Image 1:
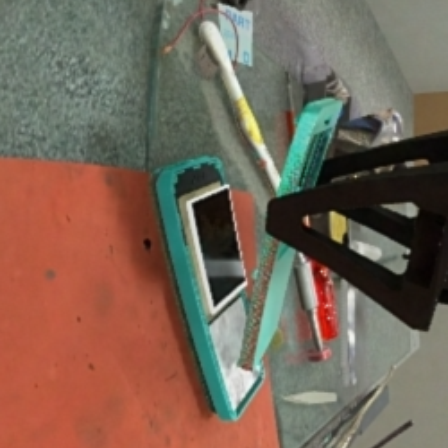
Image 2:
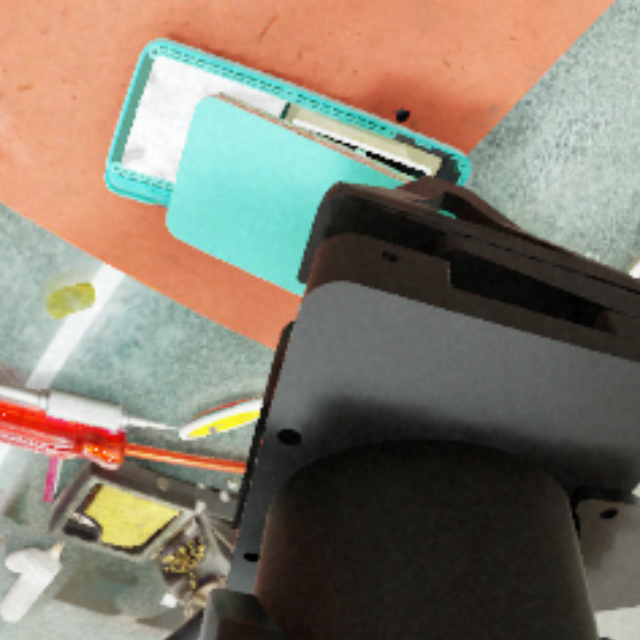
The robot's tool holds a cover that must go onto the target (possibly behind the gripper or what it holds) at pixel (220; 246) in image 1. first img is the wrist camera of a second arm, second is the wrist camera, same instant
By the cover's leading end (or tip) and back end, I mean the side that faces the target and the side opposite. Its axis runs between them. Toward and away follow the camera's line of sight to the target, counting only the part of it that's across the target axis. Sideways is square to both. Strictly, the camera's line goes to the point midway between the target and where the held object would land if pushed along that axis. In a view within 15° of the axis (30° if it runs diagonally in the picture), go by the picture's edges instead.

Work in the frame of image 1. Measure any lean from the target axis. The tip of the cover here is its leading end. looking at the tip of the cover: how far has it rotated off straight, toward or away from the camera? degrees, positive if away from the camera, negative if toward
-11°

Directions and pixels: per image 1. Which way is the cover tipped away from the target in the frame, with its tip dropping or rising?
rising

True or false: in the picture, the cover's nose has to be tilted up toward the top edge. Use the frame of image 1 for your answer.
False
